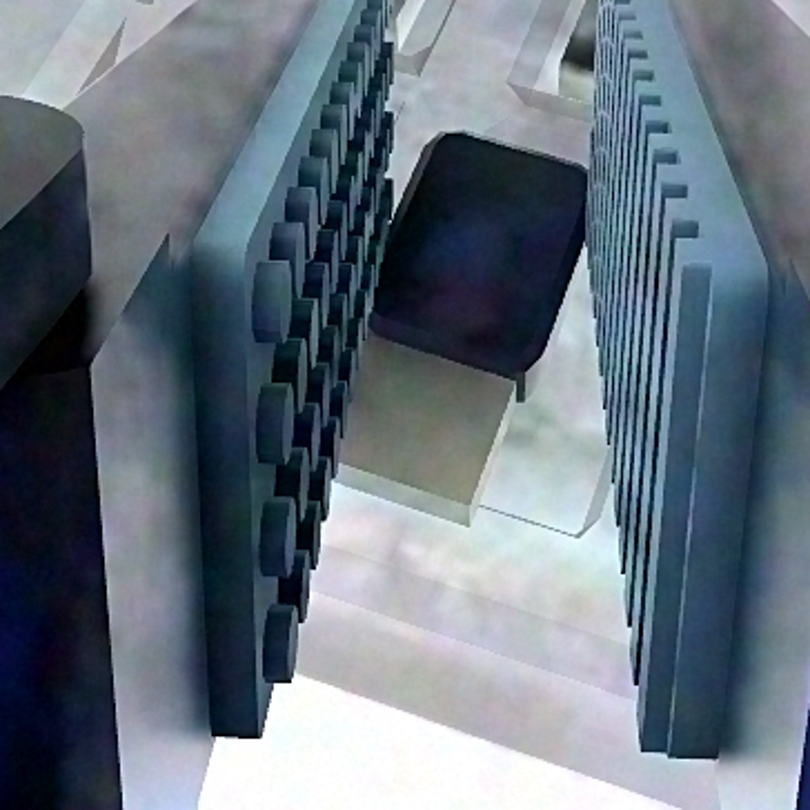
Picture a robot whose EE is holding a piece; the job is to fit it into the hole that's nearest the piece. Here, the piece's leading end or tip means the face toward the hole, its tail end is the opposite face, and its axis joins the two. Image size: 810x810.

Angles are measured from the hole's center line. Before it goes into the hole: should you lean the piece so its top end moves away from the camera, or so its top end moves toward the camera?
away
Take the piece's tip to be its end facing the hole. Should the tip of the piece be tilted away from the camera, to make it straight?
No
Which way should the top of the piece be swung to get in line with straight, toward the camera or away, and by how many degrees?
Away from the camera, 4°
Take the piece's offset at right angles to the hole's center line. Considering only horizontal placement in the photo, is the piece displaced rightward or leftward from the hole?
It's displaced leftward.
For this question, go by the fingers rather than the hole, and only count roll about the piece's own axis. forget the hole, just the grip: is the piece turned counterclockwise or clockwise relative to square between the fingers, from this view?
clockwise
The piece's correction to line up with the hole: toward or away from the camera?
Away
